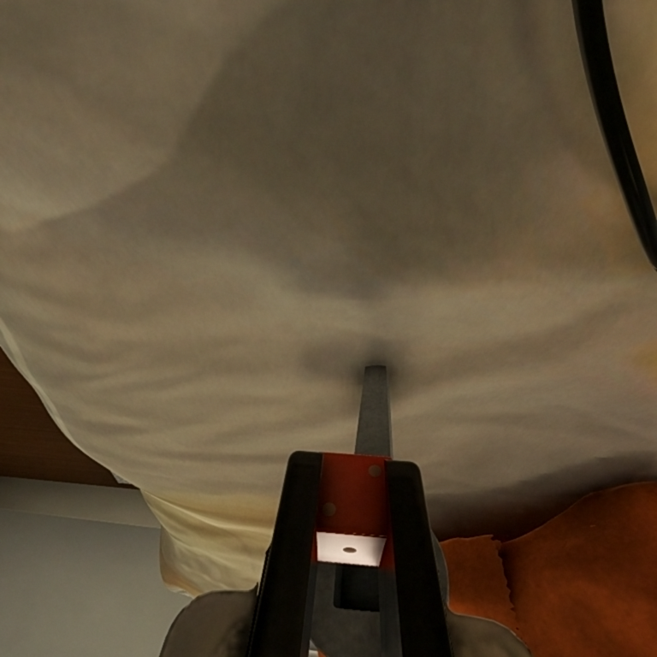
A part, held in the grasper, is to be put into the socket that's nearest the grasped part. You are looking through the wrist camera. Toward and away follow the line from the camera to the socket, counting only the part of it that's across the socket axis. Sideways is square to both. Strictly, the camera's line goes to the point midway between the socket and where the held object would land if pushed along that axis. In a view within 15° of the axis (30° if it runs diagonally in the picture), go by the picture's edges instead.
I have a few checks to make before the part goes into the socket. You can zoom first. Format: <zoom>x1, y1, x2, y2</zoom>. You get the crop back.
<zoom>280, 447, 490, 657</zoom>
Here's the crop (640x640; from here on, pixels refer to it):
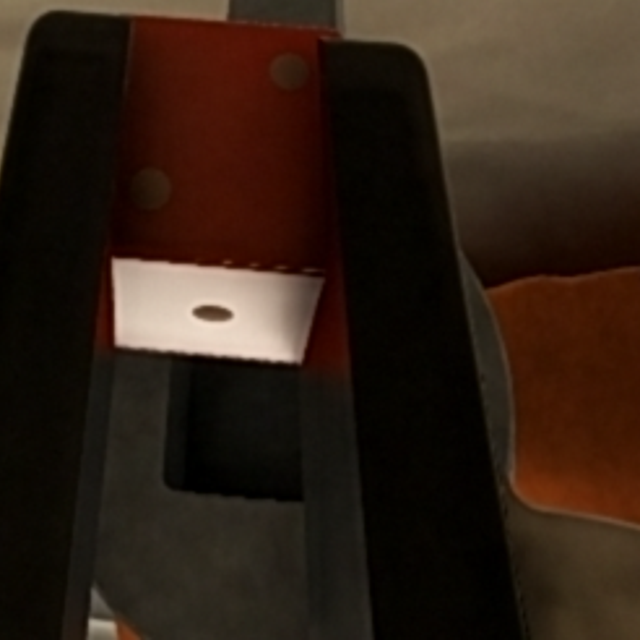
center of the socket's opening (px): [267, 380]
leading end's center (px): [215, 239]
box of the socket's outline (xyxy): [159, 269, 370, 508]
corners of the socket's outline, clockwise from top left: [178, 269], [367, 278], [370, 508], [159, 490]
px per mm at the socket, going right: 11.4
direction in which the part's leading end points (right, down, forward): [0.01, 0.75, 0.66]
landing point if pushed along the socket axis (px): [274, 378]
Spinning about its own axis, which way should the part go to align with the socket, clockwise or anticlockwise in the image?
It should go clockwise.
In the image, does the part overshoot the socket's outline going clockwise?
No.
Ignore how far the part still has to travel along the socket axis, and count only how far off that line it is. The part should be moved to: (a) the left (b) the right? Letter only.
a
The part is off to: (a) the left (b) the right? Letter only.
b
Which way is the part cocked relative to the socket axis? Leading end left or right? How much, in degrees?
11 degrees left
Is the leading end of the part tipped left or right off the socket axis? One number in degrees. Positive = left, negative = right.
+11
